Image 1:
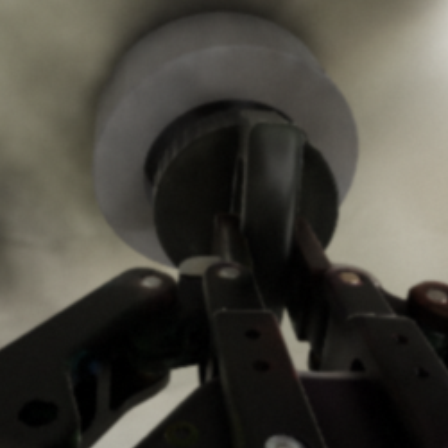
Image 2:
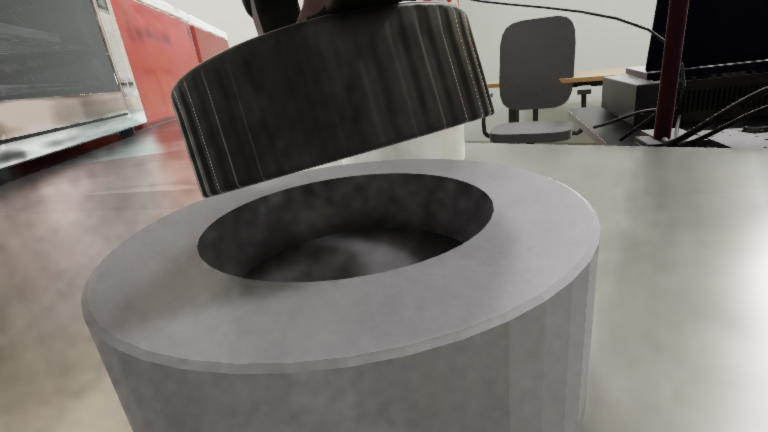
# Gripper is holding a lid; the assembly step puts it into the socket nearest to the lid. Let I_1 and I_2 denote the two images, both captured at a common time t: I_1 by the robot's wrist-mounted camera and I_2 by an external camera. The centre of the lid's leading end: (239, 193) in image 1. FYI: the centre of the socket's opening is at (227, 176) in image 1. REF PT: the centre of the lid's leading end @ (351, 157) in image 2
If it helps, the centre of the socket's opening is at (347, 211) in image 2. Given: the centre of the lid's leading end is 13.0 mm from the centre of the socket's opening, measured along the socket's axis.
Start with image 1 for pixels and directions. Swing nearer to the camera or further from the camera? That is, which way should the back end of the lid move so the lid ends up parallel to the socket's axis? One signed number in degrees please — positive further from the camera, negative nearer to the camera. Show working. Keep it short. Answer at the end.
Leading end at (239, 193)
50 mm back along its center line: (257, 252)
If it were straight, that would be at (266, 282)
The difference has a component of 27.1 px nearer to the camera
At about 2.23 px/mm, that's 27.1 / 2.23 = 12.2 mm
Its back end leans asin(12.2 / 50) = 14° that way, so its leading end points further from the camera
=> 14
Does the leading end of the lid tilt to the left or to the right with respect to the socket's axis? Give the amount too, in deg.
0°
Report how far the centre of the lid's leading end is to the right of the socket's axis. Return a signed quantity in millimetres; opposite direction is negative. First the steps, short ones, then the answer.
Leading end at (239, 193), socket at (227, 176)
Gap along the axis ≈ 13.0 mm
Pushed straight in, it lands at (234, 175)
Its miss has a component of 7.5 px to the right
Scale that way ≈ 2.4 px/mm
Offset = 7.5 / 2.4 = 3.1 mm
=> 3.1
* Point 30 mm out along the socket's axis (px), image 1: (239, 221)
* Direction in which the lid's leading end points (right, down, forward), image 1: [-0.02, -0.40, 0.91]
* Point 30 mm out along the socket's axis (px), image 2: (328, 85)
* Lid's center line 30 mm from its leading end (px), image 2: (313, 30)
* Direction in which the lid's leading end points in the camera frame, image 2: [0.27, 0.95, 0.16]
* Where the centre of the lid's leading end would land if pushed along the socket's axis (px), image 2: (358, 207)
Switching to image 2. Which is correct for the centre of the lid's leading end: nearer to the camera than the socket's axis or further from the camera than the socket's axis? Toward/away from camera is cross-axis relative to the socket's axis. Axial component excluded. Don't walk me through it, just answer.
Further
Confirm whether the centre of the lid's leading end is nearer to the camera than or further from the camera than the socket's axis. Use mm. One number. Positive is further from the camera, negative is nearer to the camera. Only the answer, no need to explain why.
1.5
